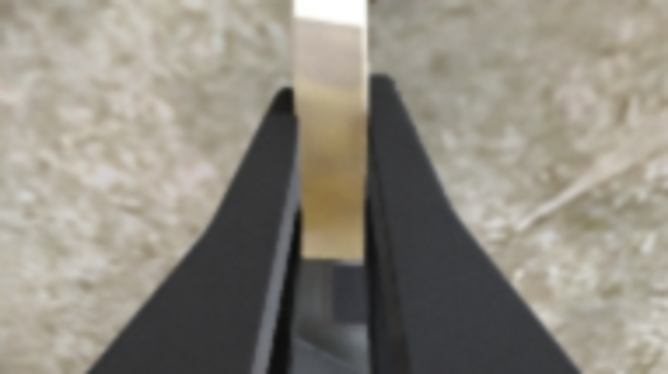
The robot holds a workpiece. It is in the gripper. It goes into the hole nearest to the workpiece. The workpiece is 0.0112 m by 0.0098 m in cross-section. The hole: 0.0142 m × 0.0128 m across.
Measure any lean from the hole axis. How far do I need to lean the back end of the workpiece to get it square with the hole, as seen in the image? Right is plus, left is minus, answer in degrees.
3°

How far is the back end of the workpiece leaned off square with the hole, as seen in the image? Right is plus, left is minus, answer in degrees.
-3°

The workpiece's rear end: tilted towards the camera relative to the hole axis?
Yes

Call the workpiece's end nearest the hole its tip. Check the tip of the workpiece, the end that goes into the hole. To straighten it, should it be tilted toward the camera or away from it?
Toward the camera

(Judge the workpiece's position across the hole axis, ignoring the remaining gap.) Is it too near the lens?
No

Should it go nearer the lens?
Yes

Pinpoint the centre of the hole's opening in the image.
(374, 294)

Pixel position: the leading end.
(335, 237)

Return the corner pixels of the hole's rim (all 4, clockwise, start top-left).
(331, 264), (415, 268), (419, 327), (330, 323)

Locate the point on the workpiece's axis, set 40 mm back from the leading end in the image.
(331, 36)

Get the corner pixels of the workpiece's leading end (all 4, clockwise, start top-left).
(301, 213), (370, 214), (370, 262), (298, 261)

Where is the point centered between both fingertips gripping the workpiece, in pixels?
(334, 108)

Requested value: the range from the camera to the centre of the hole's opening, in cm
14.0 cm

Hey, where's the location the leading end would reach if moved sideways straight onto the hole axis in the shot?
(379, 259)

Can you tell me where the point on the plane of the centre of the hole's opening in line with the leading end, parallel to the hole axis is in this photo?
(332, 273)

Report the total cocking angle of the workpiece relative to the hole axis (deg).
8 deg
